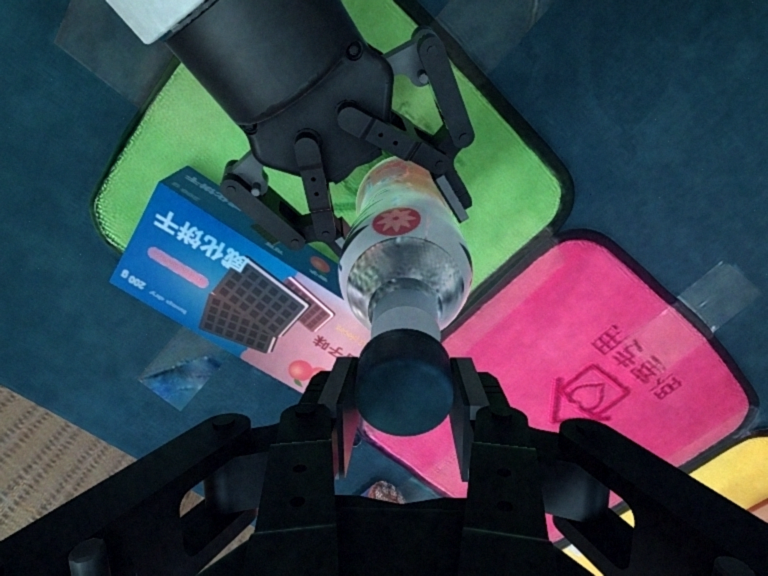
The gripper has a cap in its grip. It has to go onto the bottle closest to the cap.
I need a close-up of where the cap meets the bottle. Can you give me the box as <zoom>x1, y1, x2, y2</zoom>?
<zoom>290, 280, 470, 460</zoom>
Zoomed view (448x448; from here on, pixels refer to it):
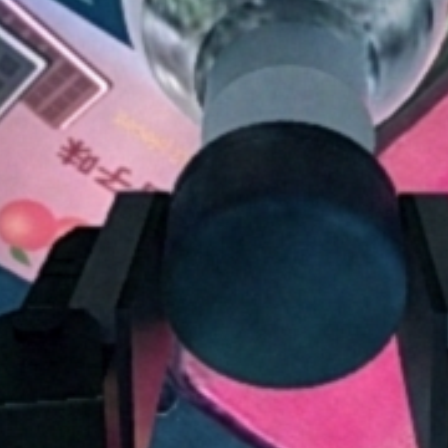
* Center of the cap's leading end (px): (284, 218)
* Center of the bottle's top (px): (287, 142)
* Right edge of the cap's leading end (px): (401, 218)
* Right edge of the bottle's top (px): (375, 142)
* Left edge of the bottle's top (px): (200, 142)
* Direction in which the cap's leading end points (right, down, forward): [0.05, -0.44, 0.90]
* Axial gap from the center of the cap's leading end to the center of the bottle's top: 0.022 m
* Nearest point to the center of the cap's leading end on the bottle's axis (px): (288, 228)
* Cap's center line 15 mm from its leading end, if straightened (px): (284, 288)
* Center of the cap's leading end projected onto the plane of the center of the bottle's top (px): (283, 133)
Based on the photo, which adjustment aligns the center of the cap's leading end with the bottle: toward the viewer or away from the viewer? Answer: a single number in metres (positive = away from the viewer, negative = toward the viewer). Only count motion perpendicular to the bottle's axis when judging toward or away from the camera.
0.002
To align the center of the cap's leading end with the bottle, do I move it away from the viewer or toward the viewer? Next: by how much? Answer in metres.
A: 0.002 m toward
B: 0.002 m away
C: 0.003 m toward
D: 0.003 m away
B
